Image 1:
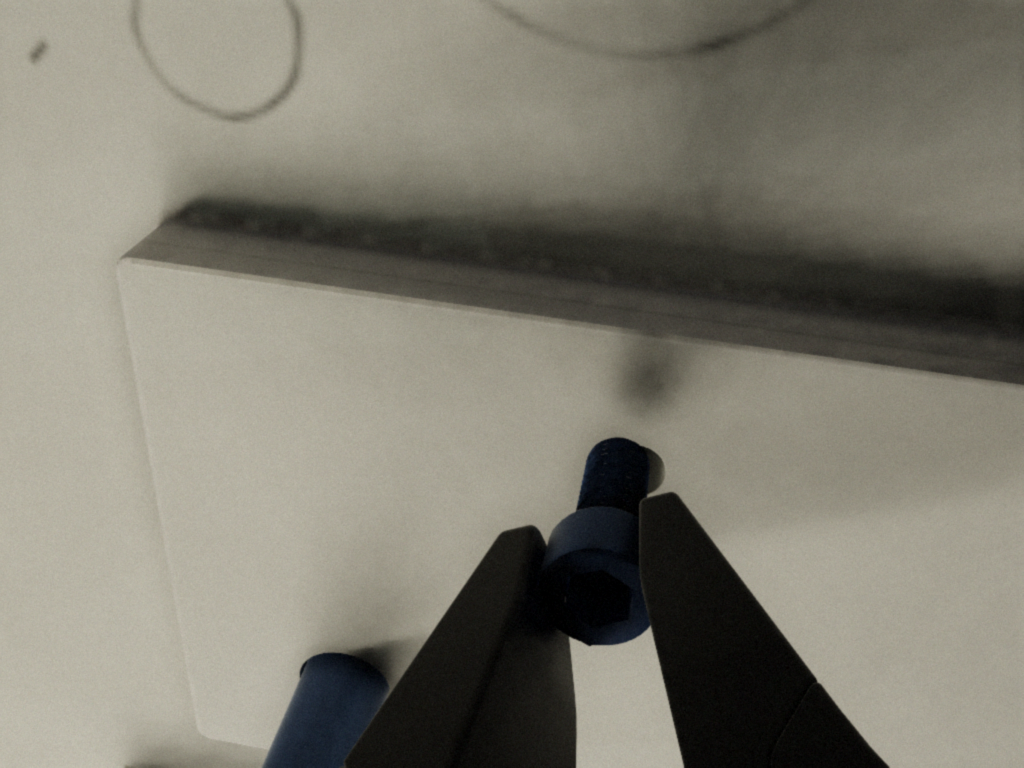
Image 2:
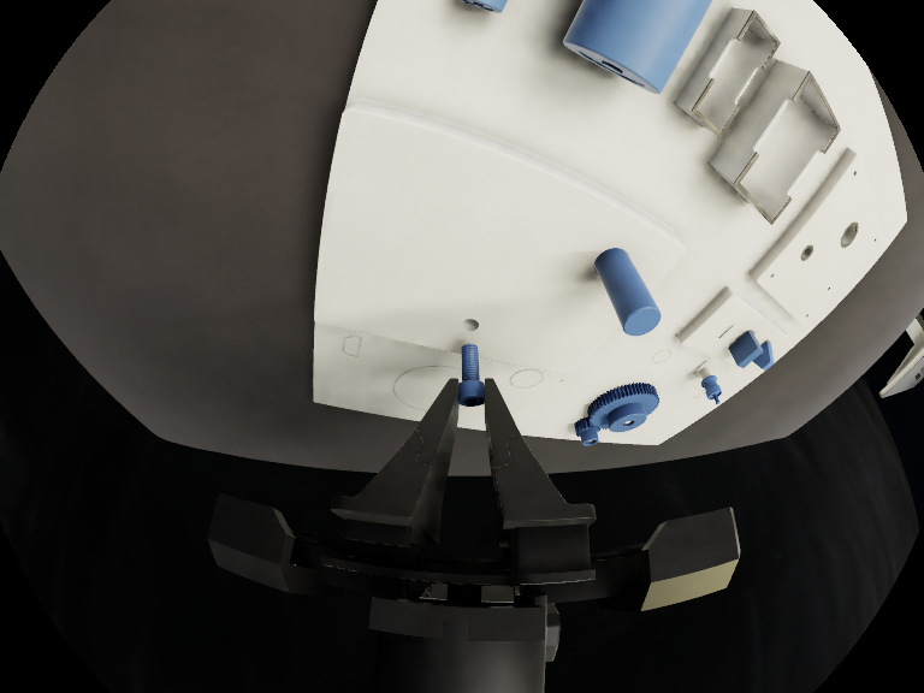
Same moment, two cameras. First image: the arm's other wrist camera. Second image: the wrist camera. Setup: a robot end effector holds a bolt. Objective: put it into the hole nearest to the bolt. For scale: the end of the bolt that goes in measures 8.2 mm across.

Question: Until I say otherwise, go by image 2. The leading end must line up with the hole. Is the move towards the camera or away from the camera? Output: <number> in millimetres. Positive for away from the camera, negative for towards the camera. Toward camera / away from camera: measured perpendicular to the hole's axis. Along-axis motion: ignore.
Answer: -8
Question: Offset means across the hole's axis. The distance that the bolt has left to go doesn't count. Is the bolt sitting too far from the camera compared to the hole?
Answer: Yes
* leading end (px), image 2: (469, 348)
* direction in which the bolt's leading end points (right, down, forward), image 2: [-0.02, -0.85, 0.53]
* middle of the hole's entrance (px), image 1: (633, 471)
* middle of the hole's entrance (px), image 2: (469, 325)
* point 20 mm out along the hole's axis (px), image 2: (471, 358)
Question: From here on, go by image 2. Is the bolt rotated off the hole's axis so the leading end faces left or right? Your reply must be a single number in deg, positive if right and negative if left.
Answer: 1
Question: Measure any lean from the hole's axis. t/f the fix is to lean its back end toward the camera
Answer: true
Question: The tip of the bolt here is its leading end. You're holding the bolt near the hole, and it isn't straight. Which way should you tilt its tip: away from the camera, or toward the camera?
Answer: away
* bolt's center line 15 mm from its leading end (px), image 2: (470, 375)
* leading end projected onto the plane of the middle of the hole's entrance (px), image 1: (621, 428)
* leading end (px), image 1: (618, 462)
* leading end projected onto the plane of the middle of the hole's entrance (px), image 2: (469, 335)
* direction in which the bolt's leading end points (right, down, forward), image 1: [0.18, -0.42, 0.89]
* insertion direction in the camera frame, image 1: [0.15, -0.53, 0.83]
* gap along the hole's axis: 8 mm
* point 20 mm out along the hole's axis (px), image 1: (626, 569)
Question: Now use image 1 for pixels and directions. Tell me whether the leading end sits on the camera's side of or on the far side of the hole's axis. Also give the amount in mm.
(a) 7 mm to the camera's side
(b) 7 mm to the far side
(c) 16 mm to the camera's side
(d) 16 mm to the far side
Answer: a
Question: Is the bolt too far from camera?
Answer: No
